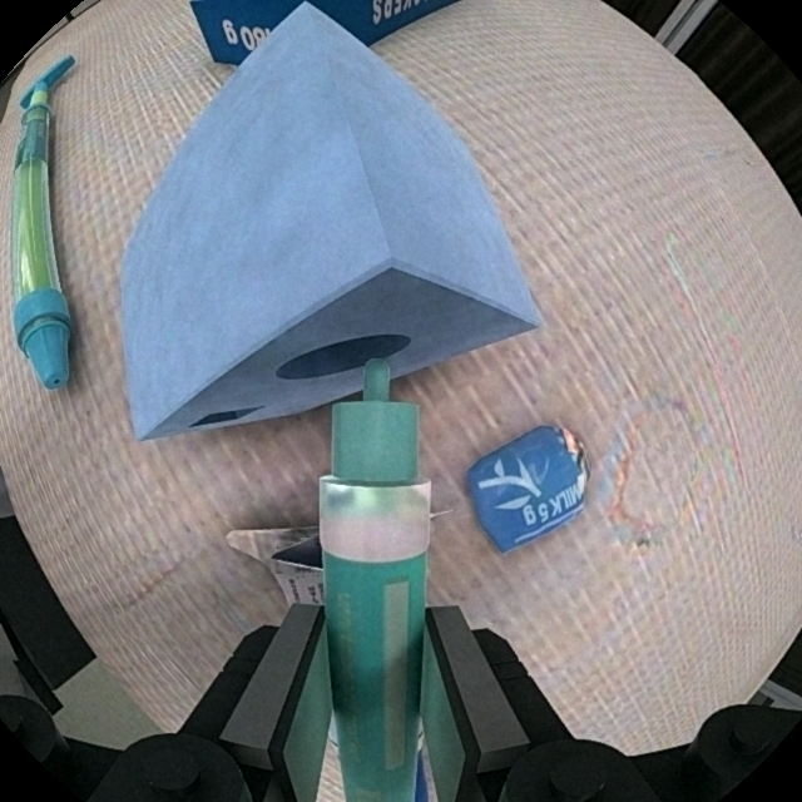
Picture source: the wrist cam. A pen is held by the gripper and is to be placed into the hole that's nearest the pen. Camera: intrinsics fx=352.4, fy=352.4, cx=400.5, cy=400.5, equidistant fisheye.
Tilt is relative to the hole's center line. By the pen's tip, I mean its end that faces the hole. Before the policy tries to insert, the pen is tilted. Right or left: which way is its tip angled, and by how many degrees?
Right, 16 degrees
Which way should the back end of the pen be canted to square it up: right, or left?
It should be canted right.
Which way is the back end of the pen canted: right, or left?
It's canted left.
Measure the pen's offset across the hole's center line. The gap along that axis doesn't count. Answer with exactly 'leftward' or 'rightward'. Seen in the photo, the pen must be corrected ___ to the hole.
leftward
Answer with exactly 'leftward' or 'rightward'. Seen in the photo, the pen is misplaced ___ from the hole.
rightward
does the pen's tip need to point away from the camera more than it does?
no
